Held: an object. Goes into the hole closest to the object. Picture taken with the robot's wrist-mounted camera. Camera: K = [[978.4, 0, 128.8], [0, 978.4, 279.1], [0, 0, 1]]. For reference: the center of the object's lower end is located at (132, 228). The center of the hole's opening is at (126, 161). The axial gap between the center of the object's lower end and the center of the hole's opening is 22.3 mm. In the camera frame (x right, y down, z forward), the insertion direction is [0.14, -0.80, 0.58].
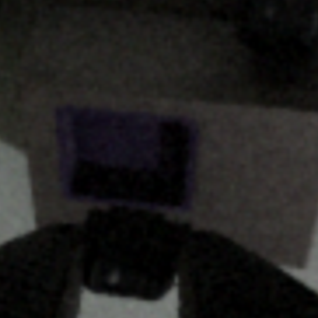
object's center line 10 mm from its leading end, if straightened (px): (124, 273)
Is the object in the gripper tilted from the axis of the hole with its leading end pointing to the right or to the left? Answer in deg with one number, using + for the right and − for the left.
-5.5
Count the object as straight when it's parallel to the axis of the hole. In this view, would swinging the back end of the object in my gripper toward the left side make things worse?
No
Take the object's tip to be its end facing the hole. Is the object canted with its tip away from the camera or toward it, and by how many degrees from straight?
Tip away from the camera, 4.9°
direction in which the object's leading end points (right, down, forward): [0.03, -0.77, 0.64]
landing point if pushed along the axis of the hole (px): (148, 137)
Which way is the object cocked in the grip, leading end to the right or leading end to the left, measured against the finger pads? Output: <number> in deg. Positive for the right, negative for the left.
-0.7
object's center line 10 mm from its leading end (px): (130, 271)
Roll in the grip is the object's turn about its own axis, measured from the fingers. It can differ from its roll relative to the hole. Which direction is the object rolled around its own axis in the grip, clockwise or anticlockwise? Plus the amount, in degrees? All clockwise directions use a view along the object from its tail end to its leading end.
8.9° clockwise
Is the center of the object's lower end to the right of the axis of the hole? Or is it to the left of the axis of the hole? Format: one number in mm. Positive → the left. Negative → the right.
-3.4
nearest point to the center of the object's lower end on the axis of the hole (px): (109, 251)
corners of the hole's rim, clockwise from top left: (63, 111), (189, 124), (184, 207), (70, 195)
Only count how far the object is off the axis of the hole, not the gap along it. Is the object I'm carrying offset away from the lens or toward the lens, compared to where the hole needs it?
It's offset toward the lens.
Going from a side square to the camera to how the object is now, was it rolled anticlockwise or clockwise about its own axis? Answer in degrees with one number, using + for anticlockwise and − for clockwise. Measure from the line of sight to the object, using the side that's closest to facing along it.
-8.9
